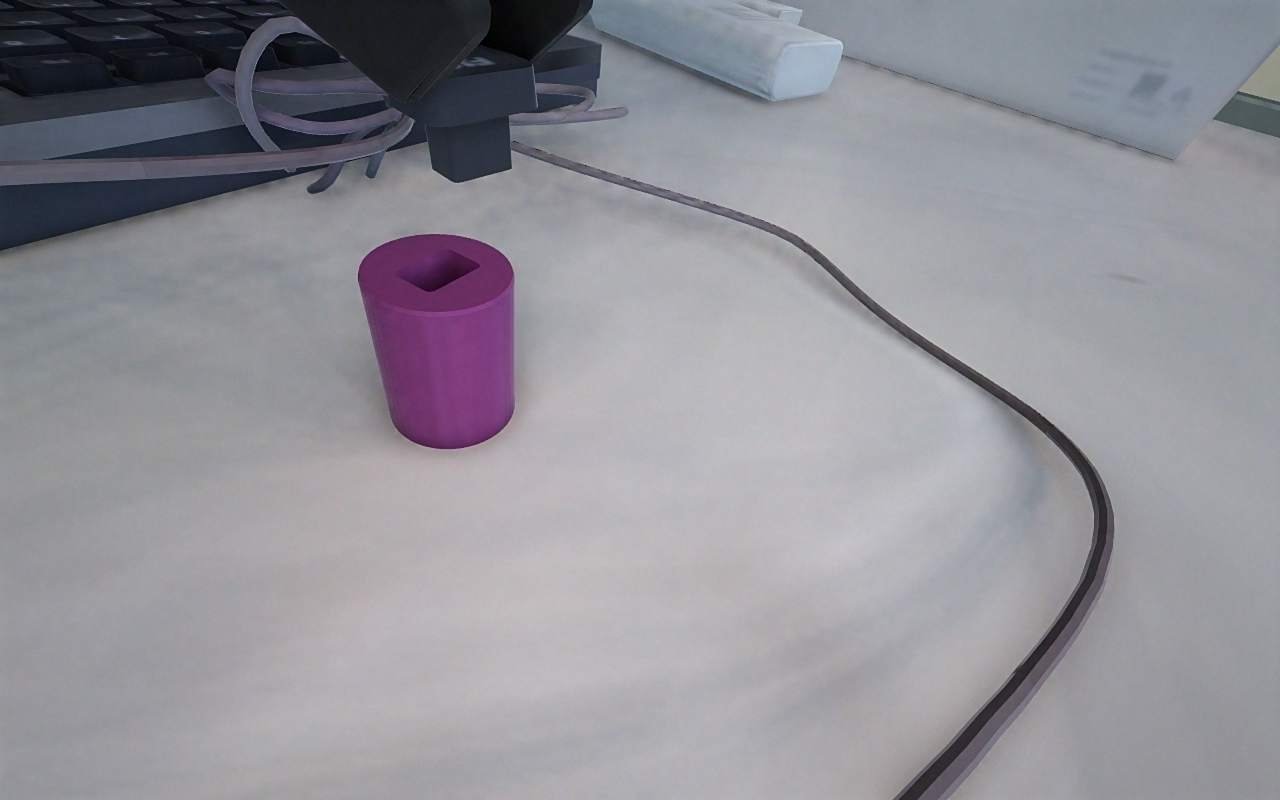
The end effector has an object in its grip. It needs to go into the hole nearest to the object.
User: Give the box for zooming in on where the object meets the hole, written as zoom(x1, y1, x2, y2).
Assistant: zoom(380, 0, 690, 310)
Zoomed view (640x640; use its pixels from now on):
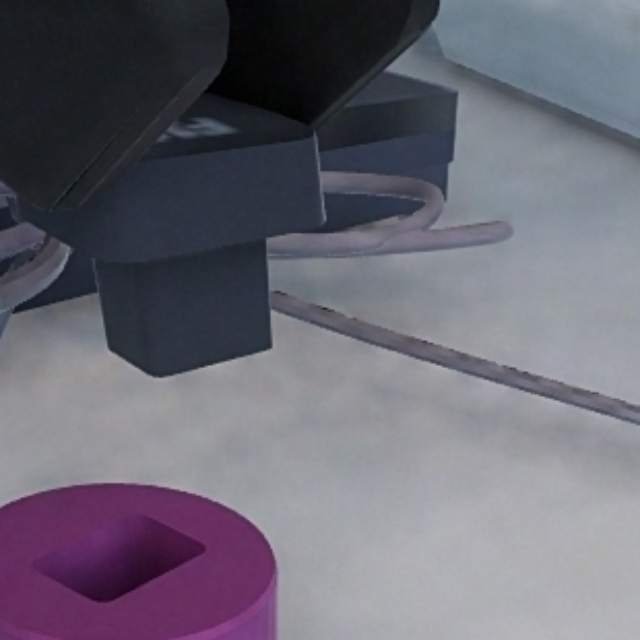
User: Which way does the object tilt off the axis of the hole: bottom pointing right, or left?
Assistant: Right
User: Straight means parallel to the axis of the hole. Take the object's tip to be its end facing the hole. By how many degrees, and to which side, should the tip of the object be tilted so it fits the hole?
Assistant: 3° to the left
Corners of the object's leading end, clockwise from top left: (102, 345), (224, 316), (278, 347), (155, 379)
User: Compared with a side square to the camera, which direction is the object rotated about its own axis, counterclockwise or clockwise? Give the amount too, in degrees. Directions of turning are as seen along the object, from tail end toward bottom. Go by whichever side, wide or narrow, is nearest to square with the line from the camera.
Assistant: Counterclockwise, 32°
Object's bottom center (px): (192, 346)
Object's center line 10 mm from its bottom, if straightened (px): (181, 158)
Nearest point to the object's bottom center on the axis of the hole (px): (98, 350)
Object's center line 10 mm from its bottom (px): (170, 158)
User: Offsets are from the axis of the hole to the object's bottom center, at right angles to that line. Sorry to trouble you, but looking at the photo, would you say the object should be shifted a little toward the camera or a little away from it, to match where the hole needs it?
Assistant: toward
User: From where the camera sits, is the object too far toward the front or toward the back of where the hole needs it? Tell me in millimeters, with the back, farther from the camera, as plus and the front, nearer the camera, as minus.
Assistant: +1 mm
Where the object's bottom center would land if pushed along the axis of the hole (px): (203, 545)
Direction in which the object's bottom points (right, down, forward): [-0.11, 0.70, 0.71]
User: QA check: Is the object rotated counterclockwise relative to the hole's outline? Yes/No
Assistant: No
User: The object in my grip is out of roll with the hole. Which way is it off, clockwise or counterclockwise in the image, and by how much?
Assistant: Clockwise, by 12°.
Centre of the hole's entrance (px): (121, 556)
